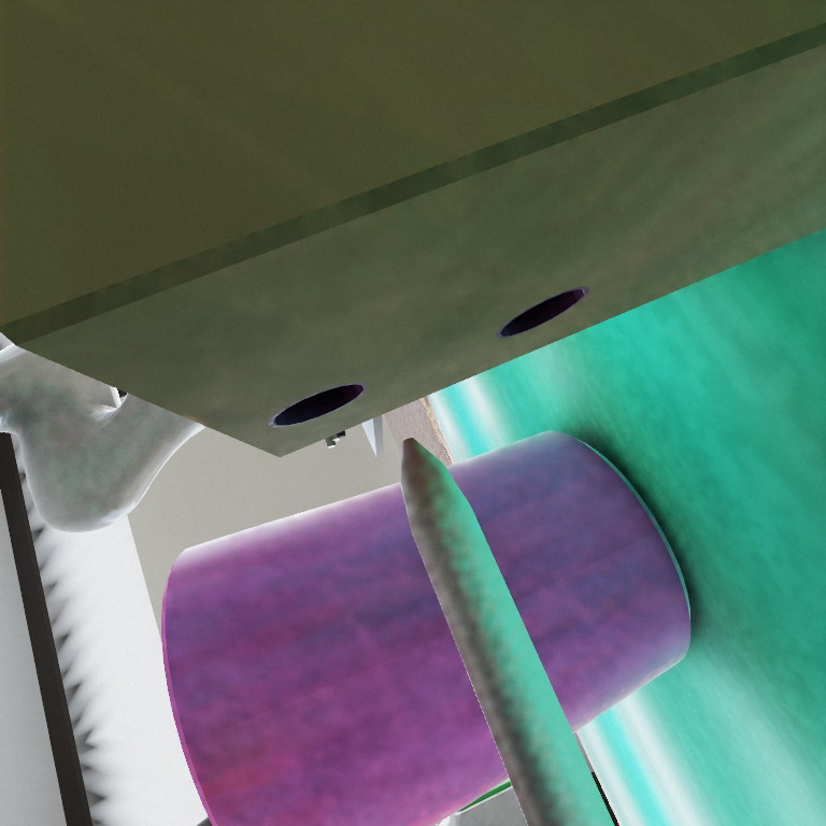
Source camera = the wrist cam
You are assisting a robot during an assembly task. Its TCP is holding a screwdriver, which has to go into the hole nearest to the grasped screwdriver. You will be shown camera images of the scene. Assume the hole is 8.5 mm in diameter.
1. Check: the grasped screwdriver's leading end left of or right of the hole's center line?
right

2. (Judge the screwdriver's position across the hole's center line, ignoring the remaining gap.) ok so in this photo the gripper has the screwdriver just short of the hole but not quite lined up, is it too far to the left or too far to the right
too far to the right

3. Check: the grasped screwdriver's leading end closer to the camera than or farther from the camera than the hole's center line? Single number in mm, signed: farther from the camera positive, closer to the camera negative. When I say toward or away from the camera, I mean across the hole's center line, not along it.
2.4

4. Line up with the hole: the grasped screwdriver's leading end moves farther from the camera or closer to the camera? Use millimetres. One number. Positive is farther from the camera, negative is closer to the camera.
-2.4

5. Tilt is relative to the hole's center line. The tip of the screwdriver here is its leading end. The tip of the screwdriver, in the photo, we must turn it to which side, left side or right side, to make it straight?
left

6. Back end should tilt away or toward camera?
away

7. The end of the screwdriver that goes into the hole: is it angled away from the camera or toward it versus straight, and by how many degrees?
Away from the camera, 13°

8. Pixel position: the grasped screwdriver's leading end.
(407, 440)

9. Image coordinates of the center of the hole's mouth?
(319, 405)

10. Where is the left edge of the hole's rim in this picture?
(274, 424)

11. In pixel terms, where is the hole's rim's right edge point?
(363, 387)

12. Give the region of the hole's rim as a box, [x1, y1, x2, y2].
[274, 384, 363, 425]

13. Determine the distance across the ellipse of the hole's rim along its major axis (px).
96

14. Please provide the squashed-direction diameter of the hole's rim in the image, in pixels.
22

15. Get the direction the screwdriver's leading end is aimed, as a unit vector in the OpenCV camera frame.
[-0.37, -0.86, 0.36]

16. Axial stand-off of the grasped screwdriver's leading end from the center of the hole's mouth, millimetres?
5.9 mm
